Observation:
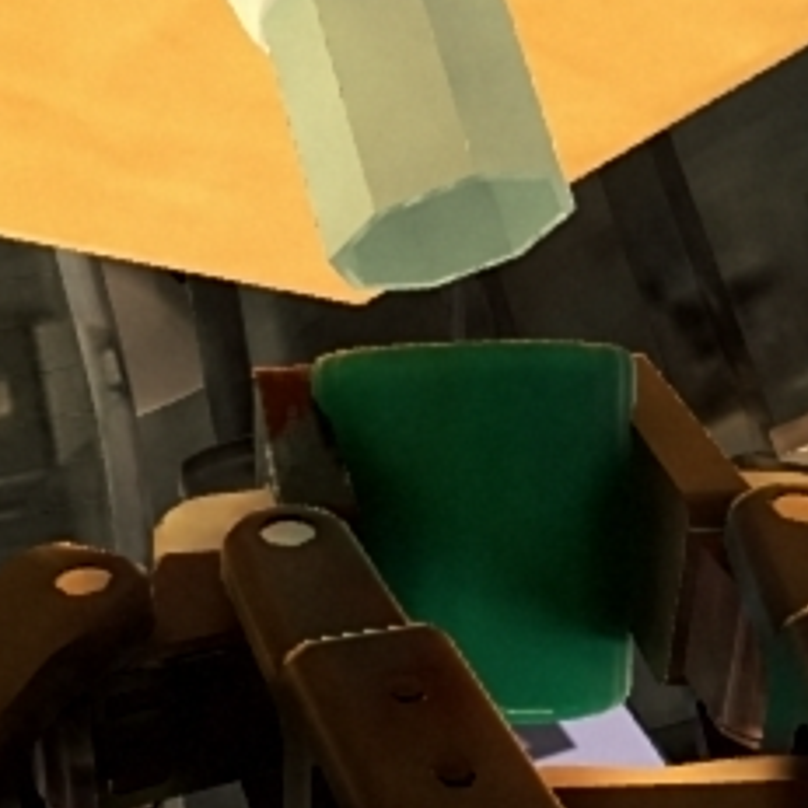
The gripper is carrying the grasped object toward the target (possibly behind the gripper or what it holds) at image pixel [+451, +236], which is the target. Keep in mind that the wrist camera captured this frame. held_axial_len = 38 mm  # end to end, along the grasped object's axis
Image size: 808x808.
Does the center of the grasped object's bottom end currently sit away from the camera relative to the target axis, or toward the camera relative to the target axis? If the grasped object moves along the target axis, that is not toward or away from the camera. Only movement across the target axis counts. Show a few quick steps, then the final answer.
Leading end at [469, 352], target at [451, 236]
Gap along the axis ≈ 15.0 mm
Pushed straight on, it lands at [431, 230]
Its miss has a component of 11.6 px toward the camera
Scale that way ≈ 3.39 px/mm
Offset = 11.6 / 3.39 = 3.4 mm
=> toward
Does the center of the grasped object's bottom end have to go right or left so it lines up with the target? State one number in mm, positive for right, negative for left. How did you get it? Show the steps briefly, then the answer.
Leading end at [469, 352], target at [451, 236]
Gap along the axis ≈ 15.0 mm
Pushed straight on, it lands at [431, 230]
Its miss has a component of 17.6 px left
Scale that way ≈ 9.08 px/mm
Offset = 17.6 / 9.08 = 1.9 mm
=> 1.9
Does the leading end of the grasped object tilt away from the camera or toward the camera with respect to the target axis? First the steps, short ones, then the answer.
If it were straight, the grasped object would be seen about 72° from end-on
It's seen about 86° from end-on
Its tail end leans 86 - 72 = 14° away from the camera, so its leading end points toward the camera
=> toward
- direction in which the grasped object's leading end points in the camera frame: [-0.02, -1.00, -0.03]
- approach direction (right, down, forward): [-0.22, -0.94, 0.27]
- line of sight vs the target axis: 68°
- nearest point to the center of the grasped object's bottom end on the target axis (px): [489, 355]
